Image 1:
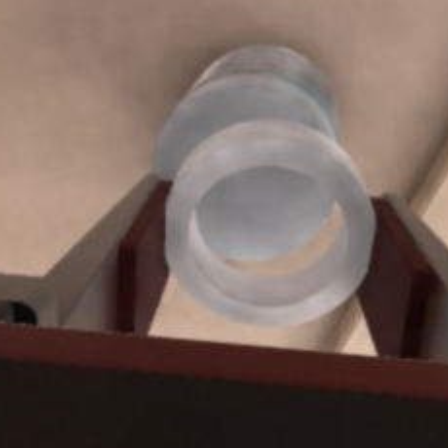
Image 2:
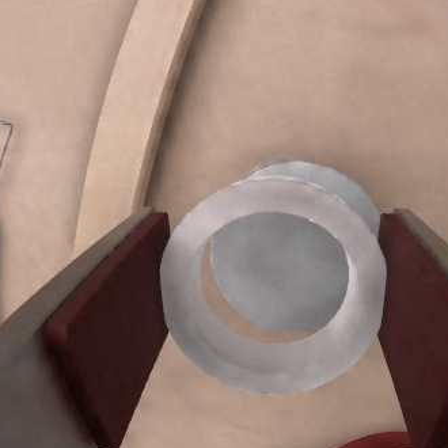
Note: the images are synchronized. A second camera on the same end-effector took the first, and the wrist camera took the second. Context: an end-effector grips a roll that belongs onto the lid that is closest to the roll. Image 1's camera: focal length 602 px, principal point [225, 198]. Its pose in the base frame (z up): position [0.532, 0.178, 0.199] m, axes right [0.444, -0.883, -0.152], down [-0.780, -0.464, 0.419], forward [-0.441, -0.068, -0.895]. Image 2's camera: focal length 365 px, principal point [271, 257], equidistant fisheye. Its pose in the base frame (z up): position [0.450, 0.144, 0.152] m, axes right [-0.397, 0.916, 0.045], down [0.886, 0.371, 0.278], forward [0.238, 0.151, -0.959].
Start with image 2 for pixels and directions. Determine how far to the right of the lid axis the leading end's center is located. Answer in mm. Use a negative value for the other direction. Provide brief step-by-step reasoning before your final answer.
Leading end at [274, 277], lid at [300, 254]
Gap along the axis ≈ 17.6 mm
Pushed straight on, it lands at [270, 255]
Its miss has a component of 29.0 px left
Scale that way ≈ 3.71 px/mm
Offset = 29.0 / 3.71 = 7.8 mm
=> -7.8
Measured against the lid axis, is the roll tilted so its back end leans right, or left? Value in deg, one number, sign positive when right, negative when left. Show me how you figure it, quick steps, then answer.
Leading end at [274, 277]
10 mm back along its center line: [272, 294]
If it were straight, that would be at [276, 294]
The difference has a component of 3.8 px left
At about 5.07 px/mm, that's 3.8 / 5.07 = 0.7 mm
Its back end leans asin(0.7 / 10) = 4° that way, so its leading end points right
=> -4
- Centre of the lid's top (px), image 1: [242, 180]
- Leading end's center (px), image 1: [268, 213]
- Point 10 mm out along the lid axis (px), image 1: [237, 196]
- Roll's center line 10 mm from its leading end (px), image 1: [267, 234]
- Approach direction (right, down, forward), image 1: [0.15, -0.42, 0.90]
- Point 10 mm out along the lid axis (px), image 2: [305, 265]
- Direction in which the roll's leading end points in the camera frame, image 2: [0.03, -0.28, 0.96]
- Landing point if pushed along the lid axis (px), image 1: [274, 182]
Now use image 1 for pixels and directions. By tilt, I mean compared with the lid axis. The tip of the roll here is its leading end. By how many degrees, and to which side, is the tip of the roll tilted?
4° to the left
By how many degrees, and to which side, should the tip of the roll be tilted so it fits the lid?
4° to the right
